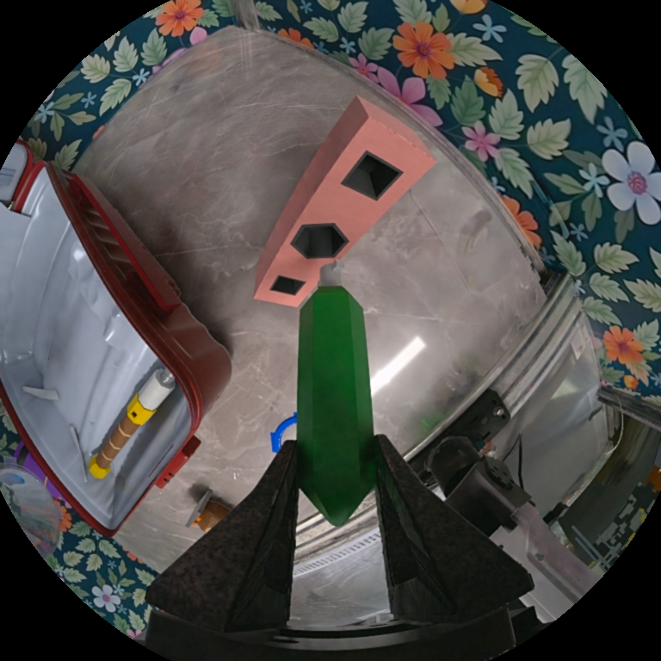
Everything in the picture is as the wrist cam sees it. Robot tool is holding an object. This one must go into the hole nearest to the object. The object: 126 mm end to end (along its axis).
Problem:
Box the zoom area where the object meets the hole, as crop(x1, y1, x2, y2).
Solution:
crop(140, 150, 530, 540)
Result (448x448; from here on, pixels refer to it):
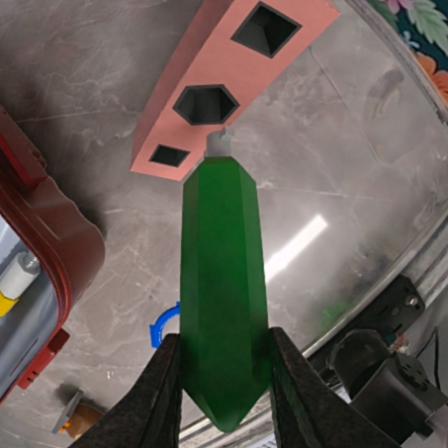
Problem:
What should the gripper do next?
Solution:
Swing the object's rear end 6° away from the camera, pivoting on its leading end. Move the object 5.6 mm left and 2.1 mm away from the camera. Then slide it straight in.
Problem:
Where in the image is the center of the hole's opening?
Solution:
(206, 106)
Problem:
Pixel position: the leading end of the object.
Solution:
(218, 138)
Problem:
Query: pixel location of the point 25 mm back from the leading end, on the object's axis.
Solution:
(219, 180)
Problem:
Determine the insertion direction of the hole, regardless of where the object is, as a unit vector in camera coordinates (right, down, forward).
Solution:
[-0.05, -0.92, 0.39]
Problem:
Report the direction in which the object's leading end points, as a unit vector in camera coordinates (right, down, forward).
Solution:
[-0.02, -0.88, 0.48]
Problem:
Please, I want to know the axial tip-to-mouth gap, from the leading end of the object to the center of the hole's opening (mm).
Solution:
24.3
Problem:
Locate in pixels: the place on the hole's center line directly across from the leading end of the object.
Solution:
(207, 141)
